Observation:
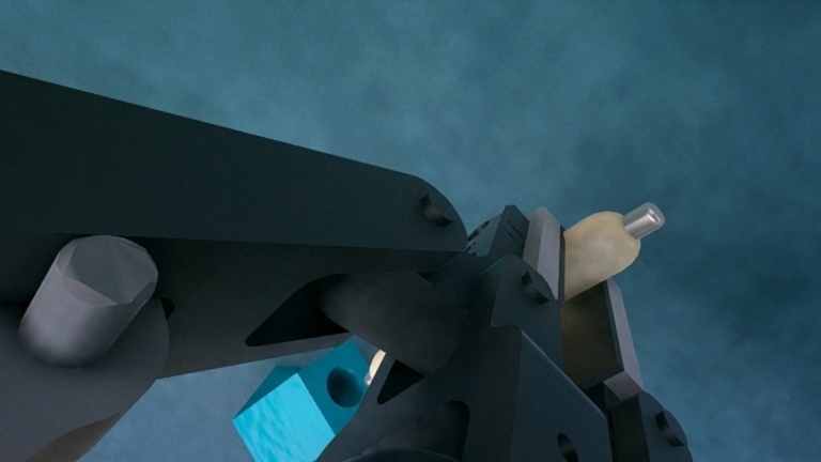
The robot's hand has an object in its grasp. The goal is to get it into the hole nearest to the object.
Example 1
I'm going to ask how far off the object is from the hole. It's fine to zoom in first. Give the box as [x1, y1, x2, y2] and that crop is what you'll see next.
[290, 340, 410, 460]
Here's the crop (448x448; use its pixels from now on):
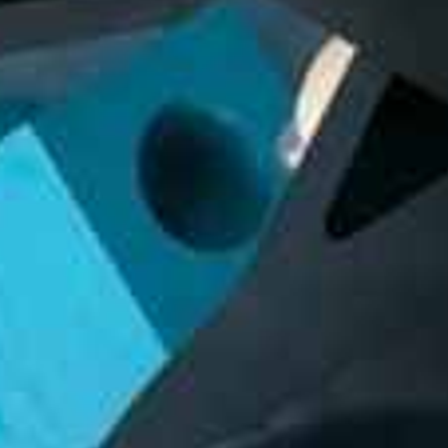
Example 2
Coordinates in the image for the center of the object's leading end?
(290, 155)
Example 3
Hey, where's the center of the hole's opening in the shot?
(206, 172)
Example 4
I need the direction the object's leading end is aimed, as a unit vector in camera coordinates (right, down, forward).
[-0.61, 0.52, 0.60]
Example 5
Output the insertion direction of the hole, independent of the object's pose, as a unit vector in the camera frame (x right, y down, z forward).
[-0.60, 0.52, 0.60]
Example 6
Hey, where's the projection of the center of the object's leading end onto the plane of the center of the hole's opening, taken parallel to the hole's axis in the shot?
(196, 211)
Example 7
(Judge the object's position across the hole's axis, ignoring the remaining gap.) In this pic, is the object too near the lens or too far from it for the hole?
Too near
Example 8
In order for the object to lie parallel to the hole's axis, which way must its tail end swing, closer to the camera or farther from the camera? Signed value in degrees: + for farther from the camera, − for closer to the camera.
-1
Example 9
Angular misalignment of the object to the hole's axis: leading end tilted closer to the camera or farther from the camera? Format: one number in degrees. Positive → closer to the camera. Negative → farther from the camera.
1
